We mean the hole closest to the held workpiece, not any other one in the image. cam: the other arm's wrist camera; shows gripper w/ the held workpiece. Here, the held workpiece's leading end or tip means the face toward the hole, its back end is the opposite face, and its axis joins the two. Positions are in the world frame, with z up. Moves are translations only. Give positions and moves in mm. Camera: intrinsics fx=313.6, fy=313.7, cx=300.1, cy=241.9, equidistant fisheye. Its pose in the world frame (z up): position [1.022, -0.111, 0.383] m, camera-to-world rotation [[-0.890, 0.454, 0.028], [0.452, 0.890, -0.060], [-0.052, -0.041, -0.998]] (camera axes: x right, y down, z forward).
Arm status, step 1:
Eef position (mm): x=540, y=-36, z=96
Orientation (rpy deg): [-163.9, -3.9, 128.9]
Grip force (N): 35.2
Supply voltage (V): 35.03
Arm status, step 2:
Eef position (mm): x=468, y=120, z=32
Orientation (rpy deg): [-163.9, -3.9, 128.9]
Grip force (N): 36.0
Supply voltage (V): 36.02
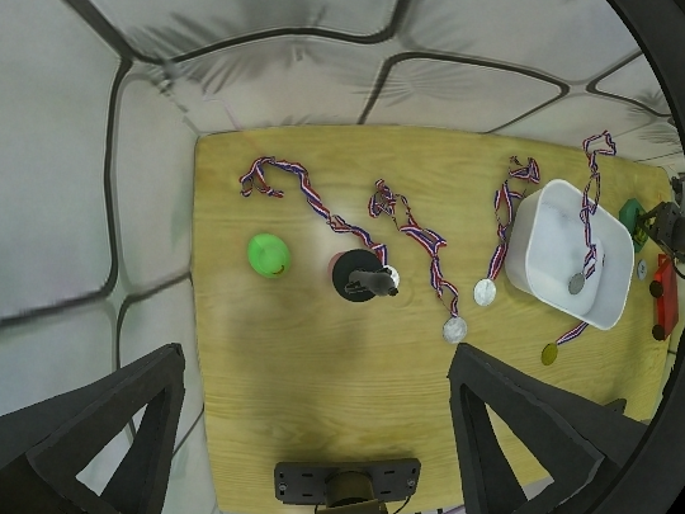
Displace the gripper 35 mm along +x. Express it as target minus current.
x=35, y=0, z=0

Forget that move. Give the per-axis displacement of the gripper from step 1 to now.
x=-72, y=156, z=-64

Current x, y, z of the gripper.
x=468, y=120, z=32
